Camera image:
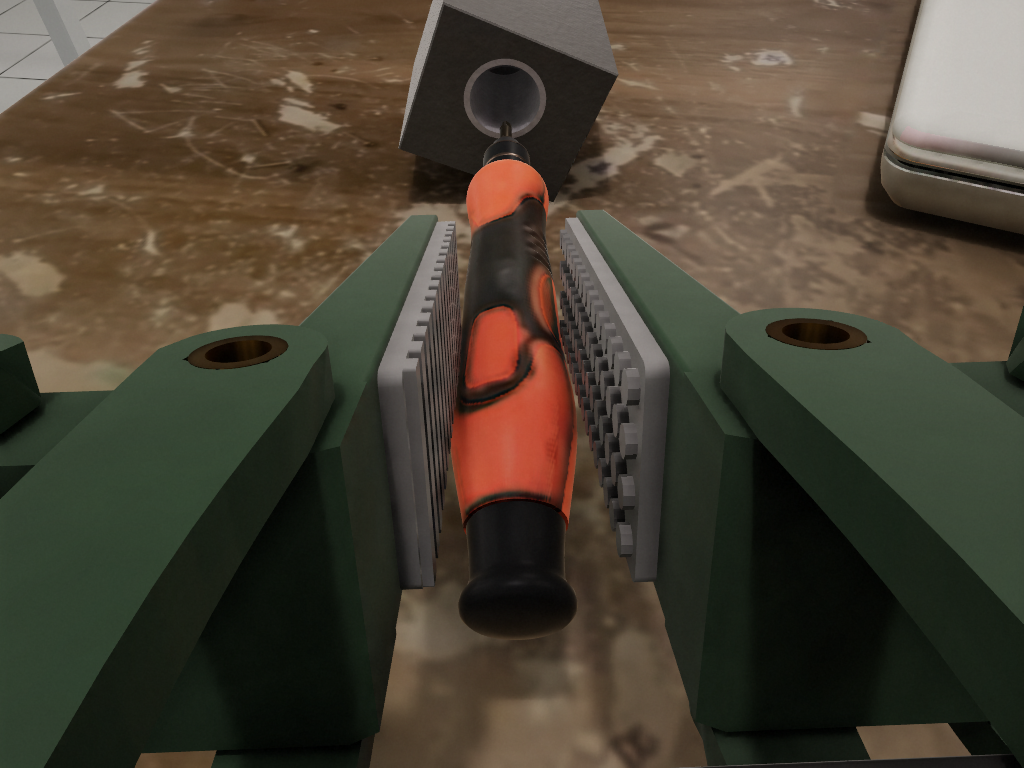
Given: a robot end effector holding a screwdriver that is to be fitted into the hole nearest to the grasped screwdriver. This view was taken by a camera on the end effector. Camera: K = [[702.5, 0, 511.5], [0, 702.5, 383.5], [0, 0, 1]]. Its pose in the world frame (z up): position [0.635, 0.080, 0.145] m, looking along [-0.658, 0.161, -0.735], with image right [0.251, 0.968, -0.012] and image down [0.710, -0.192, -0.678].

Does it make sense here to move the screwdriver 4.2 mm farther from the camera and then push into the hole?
Yes. It's already straight, so go ahead.

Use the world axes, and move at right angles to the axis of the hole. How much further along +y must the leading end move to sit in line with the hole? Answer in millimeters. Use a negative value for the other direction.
0.0

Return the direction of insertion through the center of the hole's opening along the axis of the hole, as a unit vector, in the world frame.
[-0.97, 0.23, 0.00]

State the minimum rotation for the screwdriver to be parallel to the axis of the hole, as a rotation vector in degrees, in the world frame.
[0, -1, 0]
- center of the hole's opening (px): (504, 100)
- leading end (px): (505, 122)
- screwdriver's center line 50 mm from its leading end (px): (508, 244)
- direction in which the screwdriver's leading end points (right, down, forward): [-0.02, -0.75, 0.66]

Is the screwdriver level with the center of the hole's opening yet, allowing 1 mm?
no
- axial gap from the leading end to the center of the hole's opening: 20.6 mm
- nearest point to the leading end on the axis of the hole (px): (505, 137)
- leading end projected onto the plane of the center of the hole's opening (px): (504, 85)
